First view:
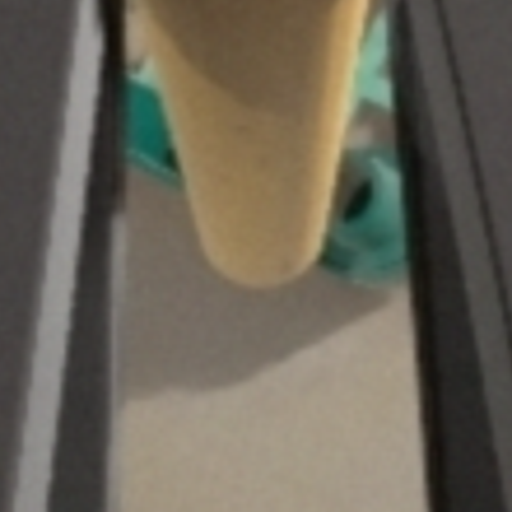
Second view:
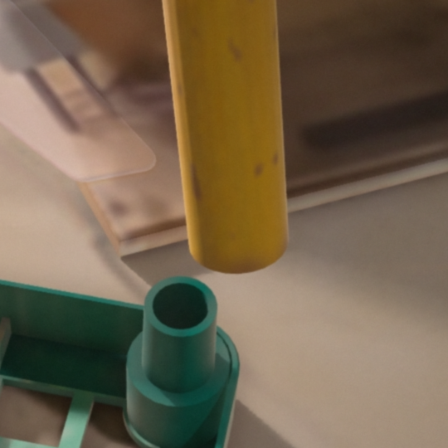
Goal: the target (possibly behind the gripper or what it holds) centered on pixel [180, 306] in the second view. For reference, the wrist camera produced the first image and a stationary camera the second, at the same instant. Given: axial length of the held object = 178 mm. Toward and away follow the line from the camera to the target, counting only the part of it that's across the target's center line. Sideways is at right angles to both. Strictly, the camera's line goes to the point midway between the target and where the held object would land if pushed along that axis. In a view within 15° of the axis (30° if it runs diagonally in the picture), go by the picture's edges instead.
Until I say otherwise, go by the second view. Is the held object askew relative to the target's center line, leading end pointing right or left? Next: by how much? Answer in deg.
Right, 7°
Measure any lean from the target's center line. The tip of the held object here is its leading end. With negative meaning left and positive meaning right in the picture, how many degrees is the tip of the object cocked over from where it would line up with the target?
7°
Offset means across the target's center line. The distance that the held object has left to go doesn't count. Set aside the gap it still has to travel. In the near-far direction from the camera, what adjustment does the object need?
Move it farther from the camera.
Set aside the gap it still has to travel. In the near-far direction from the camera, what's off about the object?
It's too near the camera.
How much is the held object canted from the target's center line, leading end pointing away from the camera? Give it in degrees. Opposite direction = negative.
-14
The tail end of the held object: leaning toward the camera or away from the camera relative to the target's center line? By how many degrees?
Away, 14°
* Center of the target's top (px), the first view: [339, 190]
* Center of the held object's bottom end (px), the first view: [261, 226]
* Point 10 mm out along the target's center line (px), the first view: [325, 182]
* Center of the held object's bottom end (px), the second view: [238, 241]
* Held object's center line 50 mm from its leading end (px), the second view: [220, 18]
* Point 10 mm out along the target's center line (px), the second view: [181, 278]
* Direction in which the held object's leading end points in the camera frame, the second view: [0.08, 0.77, 0.63]
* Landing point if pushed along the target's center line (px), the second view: [231, 318]
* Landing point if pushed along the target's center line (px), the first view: [304, 245]
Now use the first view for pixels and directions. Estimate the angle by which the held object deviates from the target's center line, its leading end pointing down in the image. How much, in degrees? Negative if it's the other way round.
9
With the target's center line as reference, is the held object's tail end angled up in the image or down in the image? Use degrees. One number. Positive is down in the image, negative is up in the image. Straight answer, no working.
-9
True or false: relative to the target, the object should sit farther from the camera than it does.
False
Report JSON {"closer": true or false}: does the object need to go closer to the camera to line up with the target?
{"closer": true}
